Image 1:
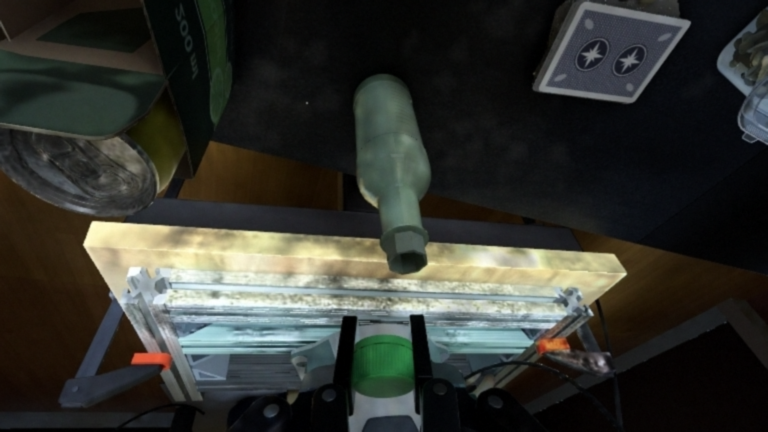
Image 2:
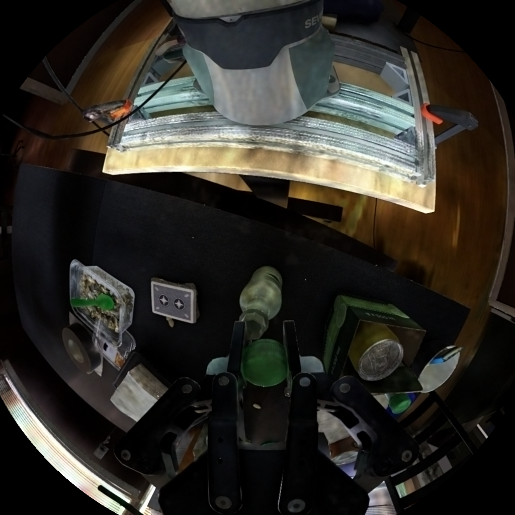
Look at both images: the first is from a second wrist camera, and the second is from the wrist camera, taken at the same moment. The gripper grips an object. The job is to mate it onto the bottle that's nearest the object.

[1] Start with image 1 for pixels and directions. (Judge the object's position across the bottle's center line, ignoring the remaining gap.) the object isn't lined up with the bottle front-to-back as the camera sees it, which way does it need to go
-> forward, toward the camera

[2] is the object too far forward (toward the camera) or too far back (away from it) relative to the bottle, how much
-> too far back, 2.1 mm

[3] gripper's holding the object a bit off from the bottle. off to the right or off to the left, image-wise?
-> to the left

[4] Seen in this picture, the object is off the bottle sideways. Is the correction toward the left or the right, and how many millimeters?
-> Toward the right, 15.9 mm

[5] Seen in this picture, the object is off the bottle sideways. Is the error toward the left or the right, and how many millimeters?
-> Toward the left, 15.9 mm

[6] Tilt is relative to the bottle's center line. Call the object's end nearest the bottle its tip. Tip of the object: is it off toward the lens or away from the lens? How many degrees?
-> Away from the lens, 3°

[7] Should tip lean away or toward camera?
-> toward

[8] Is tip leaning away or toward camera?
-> away

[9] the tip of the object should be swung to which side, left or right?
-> left
